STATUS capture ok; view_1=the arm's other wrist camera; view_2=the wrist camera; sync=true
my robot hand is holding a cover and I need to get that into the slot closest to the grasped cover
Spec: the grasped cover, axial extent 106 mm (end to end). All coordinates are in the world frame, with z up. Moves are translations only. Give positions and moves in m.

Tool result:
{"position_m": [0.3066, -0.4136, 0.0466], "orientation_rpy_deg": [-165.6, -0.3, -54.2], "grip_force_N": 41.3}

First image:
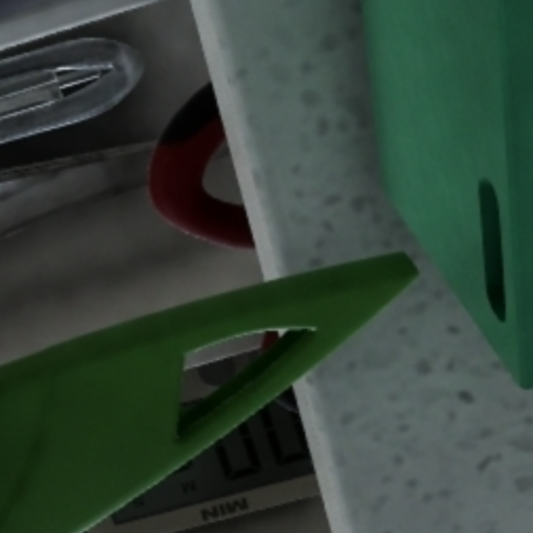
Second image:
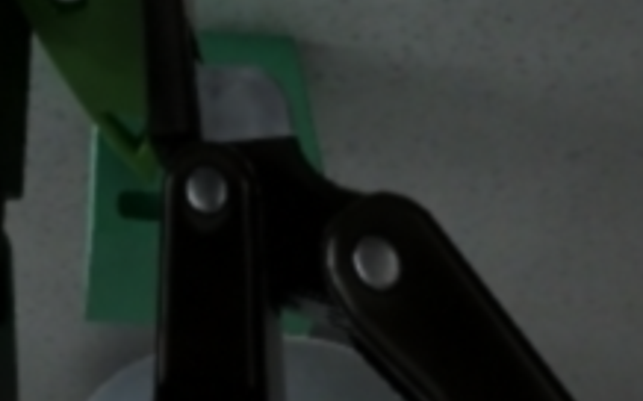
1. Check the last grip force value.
41.3 N
